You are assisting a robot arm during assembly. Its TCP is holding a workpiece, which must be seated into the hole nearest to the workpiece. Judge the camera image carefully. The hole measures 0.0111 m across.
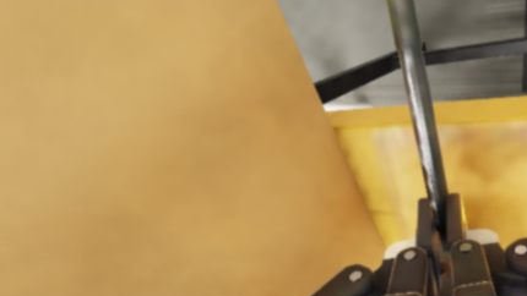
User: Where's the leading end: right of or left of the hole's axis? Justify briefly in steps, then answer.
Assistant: Leading end at x=448, y=248, hole at x=438, y=269
Gap along the axis ≈ 11.3 mm
Pushed straight in, it lands at x=456, y=267
Its miss has a component of 17.3 px right
Scale that way ≈ 2.07 px/mm
Offset = 17.3 / 2.07 = 8.4 mm
Final answer: Right
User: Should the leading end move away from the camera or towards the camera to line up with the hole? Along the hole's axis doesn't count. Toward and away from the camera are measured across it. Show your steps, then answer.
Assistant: Leading end at x=448, y=248, hole at x=438, y=269
Gap along the axis ≈ 11.3 mm
Pushed straight in, it lands at x=456, y=267
Its miss has a component of 5.5 px towards the camera
Scale that way ≈ 1.17 px/mm
Offset = 5.5 / 1.17 = 4.7 mm
Final answer: Away
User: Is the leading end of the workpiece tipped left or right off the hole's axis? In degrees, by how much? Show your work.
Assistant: Leading end at x=448, y=248
50 mm back along its center line: x=429, y=150
If it were straight, that would be at x=412, y=153
The difference has a component of 16.6 px right
At about 2.3 px/mm, that's 16.6 / 2.3 = 7.2 mm
Its rear end leans asin(7.2 / 50) = 8° that way, so its leading end points left
Final answer: 8 degrees left
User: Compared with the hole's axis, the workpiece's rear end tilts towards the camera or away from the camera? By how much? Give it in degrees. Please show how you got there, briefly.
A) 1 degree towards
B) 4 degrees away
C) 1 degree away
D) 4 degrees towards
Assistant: Leading end at x=448, y=248
50 mm back along its center line: x=429, y=150
If it were straight, that would be at x=412, y=153
The difference has a component of 2.2 px towards the camera
At about 0.65 px/mm, that's 2.2 / 0.65 = 3.4 mm
Its rear end leans asin(3.4 / 50) = 4° that way, so its leading end points away from the camera
Final answer: D
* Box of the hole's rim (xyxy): [427, 261, 448, 276]
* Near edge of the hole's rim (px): x=440, y=275
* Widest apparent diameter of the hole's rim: 23 px
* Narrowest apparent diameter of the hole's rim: 13 px
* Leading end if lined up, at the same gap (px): x=430, y=250
